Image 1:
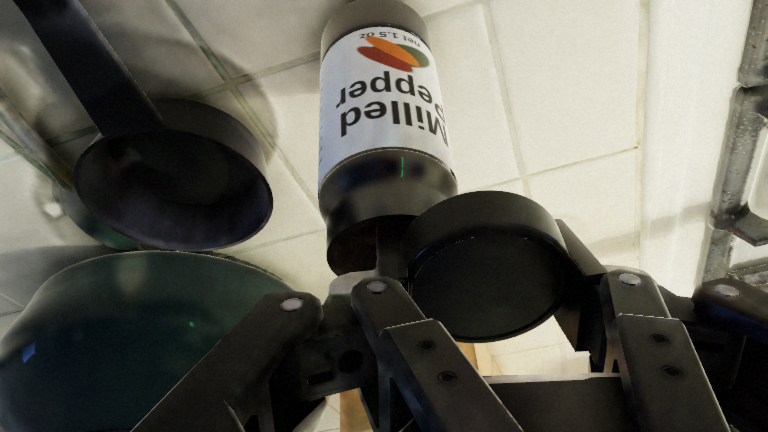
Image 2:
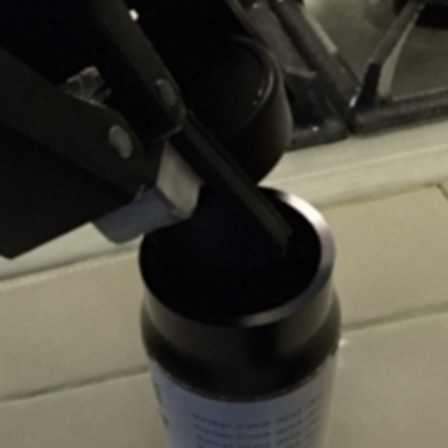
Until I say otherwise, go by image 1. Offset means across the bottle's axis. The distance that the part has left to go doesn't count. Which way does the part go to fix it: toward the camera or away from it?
Away from the camera, 7.5 mm.
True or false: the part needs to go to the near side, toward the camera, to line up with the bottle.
False
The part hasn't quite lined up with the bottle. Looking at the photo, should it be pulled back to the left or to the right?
It should be pulled back to the left.
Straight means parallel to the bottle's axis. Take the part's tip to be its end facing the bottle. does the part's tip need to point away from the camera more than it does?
no
